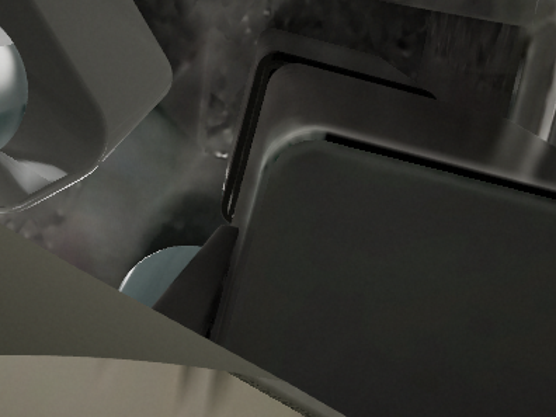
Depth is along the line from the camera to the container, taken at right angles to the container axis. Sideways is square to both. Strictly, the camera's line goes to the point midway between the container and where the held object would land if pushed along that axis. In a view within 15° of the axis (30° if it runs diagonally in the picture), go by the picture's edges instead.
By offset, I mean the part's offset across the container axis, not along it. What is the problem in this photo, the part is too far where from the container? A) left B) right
B
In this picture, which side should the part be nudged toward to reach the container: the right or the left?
It should be nudged toward the left.
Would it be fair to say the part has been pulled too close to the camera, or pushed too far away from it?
pulled
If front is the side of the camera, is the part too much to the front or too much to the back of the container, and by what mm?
Too much to the front, 2.6 mm.
